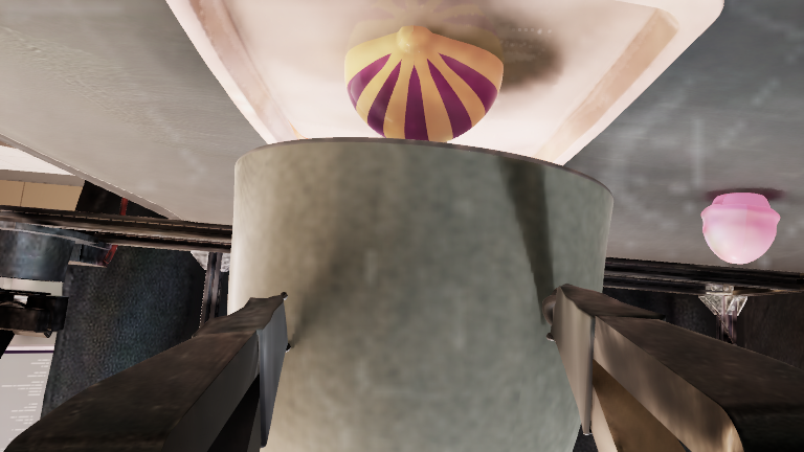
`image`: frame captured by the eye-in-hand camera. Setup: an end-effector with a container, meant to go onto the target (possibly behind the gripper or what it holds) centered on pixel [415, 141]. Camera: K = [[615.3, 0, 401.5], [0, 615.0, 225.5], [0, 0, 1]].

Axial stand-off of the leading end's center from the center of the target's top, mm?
18 mm

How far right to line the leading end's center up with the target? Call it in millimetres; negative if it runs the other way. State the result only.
-3

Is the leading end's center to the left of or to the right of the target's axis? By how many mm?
right, 3 mm

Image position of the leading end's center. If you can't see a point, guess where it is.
(421, 189)

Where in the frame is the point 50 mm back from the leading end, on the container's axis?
(409, 337)

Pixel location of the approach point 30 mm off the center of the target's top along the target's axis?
(408, 225)

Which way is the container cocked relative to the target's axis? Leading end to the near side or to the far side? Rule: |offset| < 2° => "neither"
neither

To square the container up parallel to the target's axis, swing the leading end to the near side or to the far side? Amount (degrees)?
far side, 1°

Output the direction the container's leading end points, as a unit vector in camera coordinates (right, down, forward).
[0.09, -0.99, 0.14]

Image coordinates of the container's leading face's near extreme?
(428, 137)

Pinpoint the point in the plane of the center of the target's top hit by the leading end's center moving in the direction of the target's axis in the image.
(426, 139)

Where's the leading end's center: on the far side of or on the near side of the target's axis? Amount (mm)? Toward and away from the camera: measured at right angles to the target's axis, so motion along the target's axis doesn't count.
near side, 4 mm

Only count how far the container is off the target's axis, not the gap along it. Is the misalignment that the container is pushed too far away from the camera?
No
